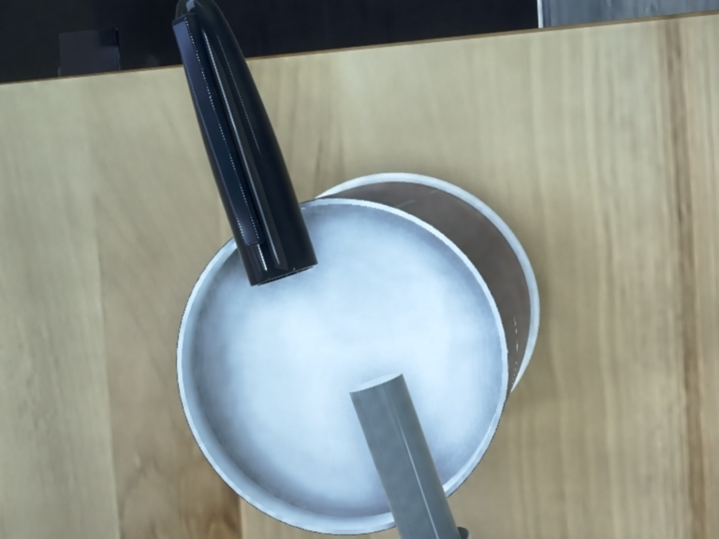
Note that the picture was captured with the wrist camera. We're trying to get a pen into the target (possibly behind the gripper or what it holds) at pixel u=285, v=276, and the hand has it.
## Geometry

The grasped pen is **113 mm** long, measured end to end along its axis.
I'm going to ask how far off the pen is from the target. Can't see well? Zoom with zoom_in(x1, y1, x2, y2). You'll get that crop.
zoom_in(80, 109, 510, 539)
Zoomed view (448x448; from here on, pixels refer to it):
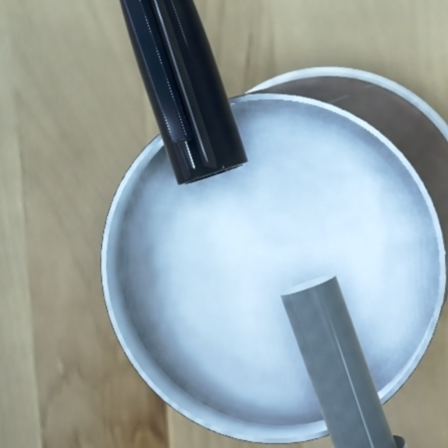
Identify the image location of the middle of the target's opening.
(213, 174)
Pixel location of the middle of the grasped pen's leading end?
(307, 284)
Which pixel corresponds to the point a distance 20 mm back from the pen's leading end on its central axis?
(352, 410)
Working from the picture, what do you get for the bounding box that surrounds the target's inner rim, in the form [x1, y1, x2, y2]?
[184, 164, 243, 184]
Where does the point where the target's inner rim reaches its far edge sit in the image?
(215, 175)
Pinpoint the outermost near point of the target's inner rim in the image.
(212, 173)
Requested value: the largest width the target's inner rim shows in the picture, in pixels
62 px
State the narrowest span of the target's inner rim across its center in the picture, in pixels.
2 px
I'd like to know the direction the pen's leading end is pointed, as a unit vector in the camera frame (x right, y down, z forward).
[-0.33, -0.94, 0.03]
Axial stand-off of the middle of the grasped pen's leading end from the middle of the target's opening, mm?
21 mm
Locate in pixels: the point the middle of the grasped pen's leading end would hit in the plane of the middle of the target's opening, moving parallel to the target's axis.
(264, 154)
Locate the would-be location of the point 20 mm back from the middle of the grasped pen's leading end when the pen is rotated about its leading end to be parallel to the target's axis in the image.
(350, 410)
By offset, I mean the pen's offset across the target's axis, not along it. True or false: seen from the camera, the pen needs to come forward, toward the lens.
False
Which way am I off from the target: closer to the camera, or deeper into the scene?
Closer to the camera.
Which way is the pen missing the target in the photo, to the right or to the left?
It's missing it to the right.
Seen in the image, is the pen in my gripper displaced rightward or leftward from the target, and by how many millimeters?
Rightward, 9 mm
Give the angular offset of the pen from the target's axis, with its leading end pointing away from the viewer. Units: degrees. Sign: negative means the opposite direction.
+1
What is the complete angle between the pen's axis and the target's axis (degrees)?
1°
